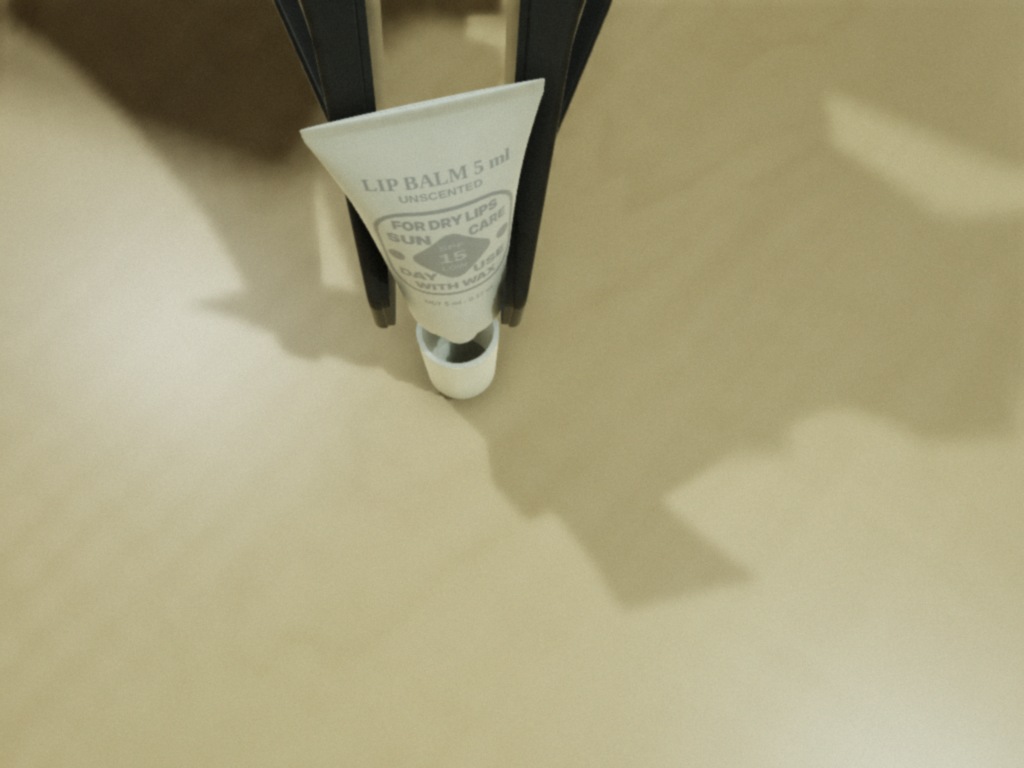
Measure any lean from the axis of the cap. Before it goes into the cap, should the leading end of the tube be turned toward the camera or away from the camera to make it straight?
toward

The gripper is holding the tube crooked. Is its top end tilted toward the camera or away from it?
toward

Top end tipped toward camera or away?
toward
